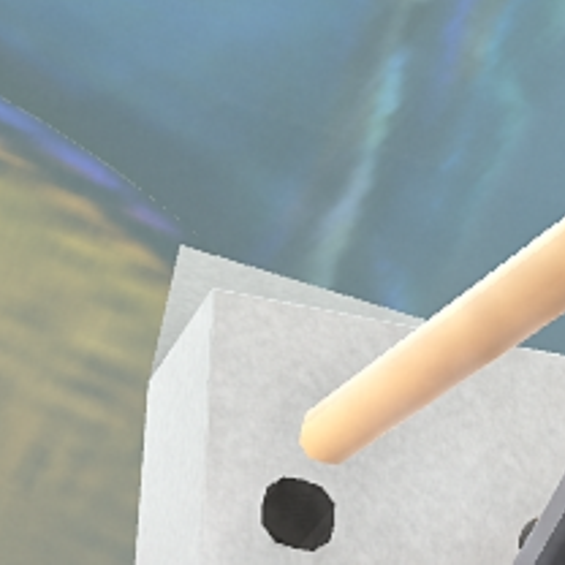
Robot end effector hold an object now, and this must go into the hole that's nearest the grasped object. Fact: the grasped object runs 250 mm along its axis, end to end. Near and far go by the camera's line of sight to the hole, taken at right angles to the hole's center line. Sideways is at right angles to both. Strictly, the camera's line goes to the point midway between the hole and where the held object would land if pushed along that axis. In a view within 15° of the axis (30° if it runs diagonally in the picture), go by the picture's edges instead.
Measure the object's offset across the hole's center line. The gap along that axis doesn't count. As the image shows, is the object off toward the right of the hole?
No

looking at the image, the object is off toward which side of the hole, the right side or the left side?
the left side

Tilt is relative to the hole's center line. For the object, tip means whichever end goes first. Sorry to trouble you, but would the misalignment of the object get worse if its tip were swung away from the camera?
Yes

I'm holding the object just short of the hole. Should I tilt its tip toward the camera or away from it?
Toward the camera.
